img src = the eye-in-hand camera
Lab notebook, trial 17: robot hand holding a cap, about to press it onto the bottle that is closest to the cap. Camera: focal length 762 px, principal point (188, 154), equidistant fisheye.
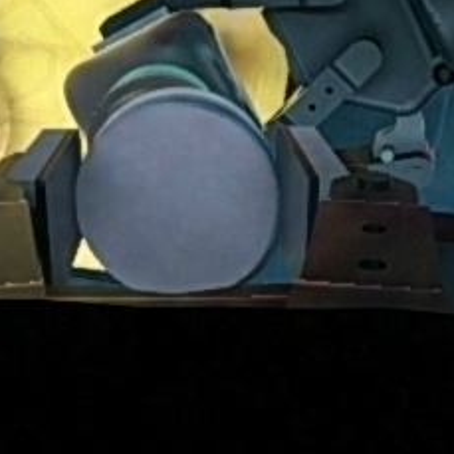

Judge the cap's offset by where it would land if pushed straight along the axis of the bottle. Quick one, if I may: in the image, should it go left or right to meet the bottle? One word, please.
left
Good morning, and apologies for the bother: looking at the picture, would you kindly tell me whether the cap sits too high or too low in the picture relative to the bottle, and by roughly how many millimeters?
Too high, by 1.8 mm
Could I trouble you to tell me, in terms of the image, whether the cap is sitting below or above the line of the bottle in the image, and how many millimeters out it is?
Above, 1.8 mm
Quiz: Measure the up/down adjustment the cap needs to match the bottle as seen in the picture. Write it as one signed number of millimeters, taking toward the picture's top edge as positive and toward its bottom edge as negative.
-1.8 mm
